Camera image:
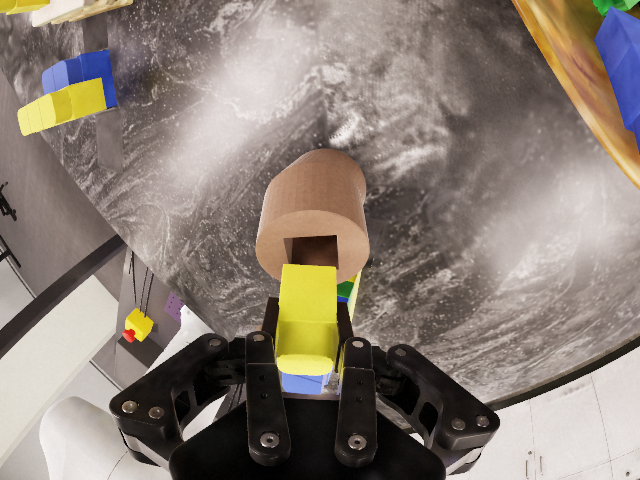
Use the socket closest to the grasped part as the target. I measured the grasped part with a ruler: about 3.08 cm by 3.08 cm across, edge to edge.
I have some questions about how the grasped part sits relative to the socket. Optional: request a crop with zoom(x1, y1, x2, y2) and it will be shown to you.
zoom(220, 190, 400, 370)
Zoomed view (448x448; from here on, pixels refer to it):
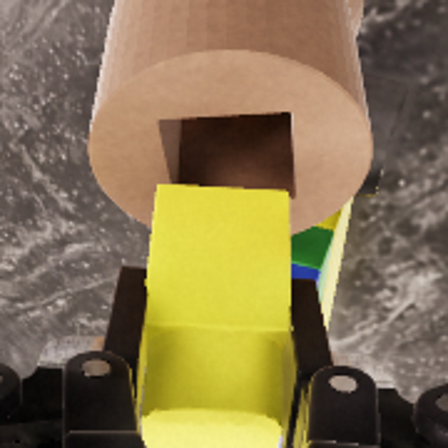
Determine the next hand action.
Turn the grasped part 8° counterclockwise, as seen from its back end. Shift the grasped part 2.2 mm right and 10.2 mm towards the camera. Then guide it straight in.
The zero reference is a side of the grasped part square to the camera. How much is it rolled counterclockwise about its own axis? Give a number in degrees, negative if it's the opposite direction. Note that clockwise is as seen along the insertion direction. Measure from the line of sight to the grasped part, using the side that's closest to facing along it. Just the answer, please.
-1
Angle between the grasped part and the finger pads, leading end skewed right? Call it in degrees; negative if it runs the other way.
0
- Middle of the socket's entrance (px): (230, 161)
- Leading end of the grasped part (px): (220, 226)
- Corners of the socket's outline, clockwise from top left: (156, 119), (292, 111), (296, 198), (175, 205)
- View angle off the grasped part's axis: 53°
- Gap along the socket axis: 12.4 mm
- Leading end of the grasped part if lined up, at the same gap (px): (230, 200)
